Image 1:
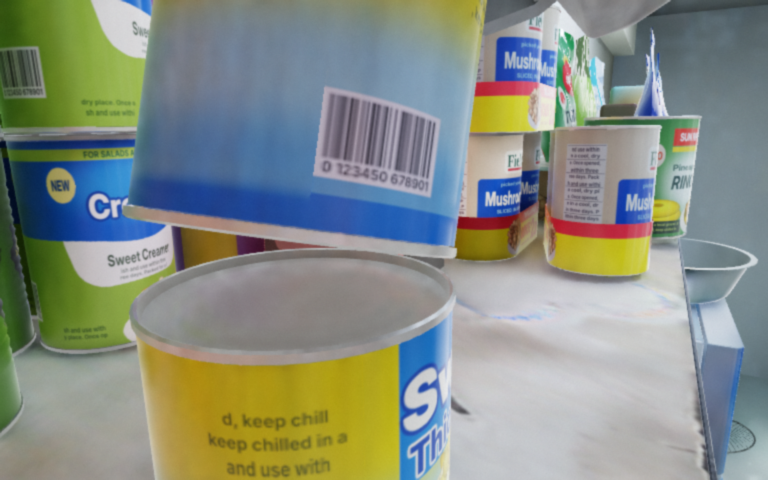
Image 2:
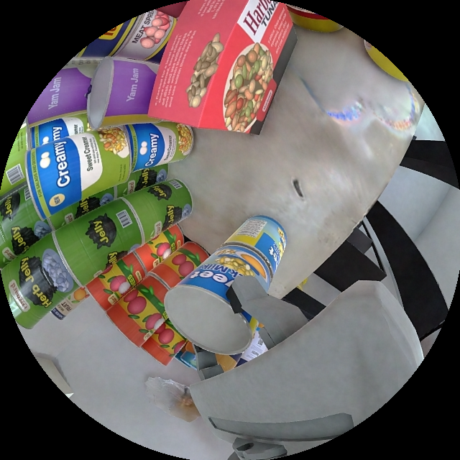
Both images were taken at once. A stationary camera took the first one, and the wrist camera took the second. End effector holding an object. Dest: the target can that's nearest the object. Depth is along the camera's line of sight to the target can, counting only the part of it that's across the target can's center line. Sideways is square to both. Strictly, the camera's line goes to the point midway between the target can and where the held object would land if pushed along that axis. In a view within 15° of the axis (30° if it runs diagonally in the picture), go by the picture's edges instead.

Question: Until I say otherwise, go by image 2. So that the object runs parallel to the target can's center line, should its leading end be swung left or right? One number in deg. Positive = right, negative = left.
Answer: 1

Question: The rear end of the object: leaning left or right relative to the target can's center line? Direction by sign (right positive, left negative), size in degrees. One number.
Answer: 1

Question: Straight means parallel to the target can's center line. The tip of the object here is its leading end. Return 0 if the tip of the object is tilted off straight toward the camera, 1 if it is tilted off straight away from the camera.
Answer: 1

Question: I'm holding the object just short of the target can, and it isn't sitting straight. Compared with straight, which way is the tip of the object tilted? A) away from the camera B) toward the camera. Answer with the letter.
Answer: A
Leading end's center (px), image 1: (298, 237)
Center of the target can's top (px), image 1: (300, 284)
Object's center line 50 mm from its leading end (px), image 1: (325, 28)
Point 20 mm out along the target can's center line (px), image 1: (295, 203)
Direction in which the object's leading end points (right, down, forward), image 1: [-0.13, 0.99, 0.01]
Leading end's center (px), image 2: (237, 276)
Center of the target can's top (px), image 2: (241, 269)
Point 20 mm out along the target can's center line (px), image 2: (233, 280)
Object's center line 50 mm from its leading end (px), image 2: (218, 304)
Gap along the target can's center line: 11.9 mm
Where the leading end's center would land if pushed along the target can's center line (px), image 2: (242, 269)
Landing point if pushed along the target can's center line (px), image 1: (301, 284)

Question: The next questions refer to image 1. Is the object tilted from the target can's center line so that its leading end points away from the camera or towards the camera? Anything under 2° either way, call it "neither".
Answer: Towards
